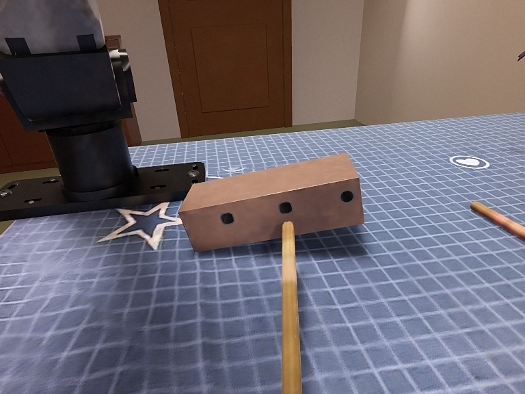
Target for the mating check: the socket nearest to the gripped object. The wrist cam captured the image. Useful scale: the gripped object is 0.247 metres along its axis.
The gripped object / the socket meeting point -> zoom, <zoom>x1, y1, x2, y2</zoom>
<zoom>240, 170, 340, 270</zoom>
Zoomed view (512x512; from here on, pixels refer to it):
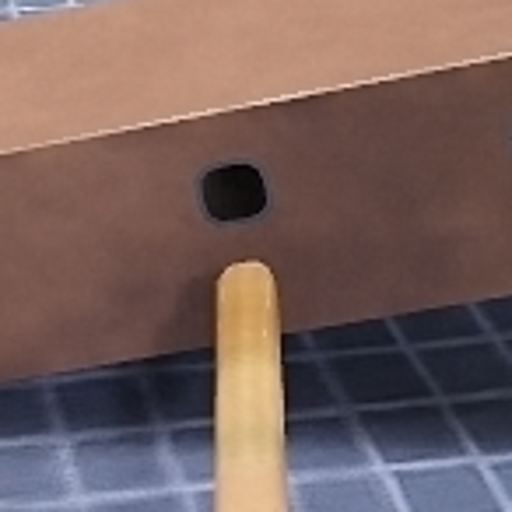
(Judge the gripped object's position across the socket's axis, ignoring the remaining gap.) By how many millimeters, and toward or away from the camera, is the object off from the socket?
3.0 mm away from the camera.
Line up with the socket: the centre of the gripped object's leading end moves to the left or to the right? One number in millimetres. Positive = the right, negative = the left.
-1.3
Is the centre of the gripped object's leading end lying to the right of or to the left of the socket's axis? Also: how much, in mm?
1.3 mm right
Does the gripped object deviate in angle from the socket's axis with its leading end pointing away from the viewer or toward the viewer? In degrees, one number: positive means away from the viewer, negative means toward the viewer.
1.0
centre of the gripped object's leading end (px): (247, 279)
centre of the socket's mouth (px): (233, 192)
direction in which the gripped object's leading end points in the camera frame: [0.06, -0.45, 0.89]
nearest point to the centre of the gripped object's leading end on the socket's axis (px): (235, 258)
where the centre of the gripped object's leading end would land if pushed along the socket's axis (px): (244, 212)
